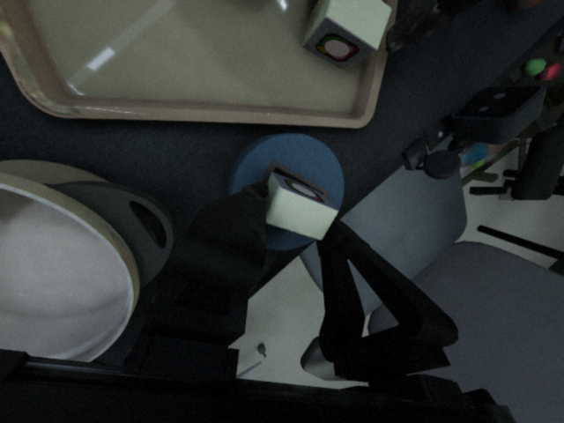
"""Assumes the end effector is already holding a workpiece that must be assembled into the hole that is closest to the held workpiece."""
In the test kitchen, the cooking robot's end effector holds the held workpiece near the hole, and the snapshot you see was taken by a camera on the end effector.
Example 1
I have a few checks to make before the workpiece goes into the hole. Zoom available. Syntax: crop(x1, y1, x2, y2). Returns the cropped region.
crop(210, 130, 350, 270)
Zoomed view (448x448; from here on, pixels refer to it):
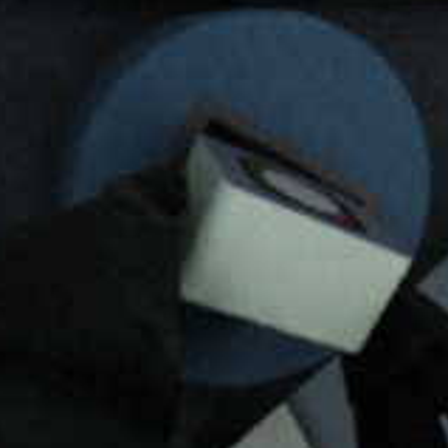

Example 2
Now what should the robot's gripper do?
Swing the workpiece's rear end 8.7° right and 3.4° up in the image, pivoting on its leading end. Turn it 5.5° clockwise, as seen from its rear end. Shift the workpiece 3.3 mm right and 2.8 mm down in the image. Then slide it straight in.

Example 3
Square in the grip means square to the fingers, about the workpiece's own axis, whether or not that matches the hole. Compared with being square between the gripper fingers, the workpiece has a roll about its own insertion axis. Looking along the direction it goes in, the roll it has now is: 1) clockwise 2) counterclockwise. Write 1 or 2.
2

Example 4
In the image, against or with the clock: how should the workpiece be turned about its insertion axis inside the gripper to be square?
with the clock

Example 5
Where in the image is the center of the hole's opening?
[264, 215]

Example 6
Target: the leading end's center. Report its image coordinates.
[256, 209]

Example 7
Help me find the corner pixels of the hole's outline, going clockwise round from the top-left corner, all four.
[212, 115], [366, 201], [309, 301], [152, 231]

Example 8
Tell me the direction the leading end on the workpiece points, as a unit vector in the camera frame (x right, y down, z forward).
[-0.15, -0.40, 0.90]

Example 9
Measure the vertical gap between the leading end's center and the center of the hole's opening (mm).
3.8 mm

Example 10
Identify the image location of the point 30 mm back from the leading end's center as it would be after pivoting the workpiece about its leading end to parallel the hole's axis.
[314, 254]

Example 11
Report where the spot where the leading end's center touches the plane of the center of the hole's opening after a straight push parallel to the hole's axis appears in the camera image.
[250, 204]
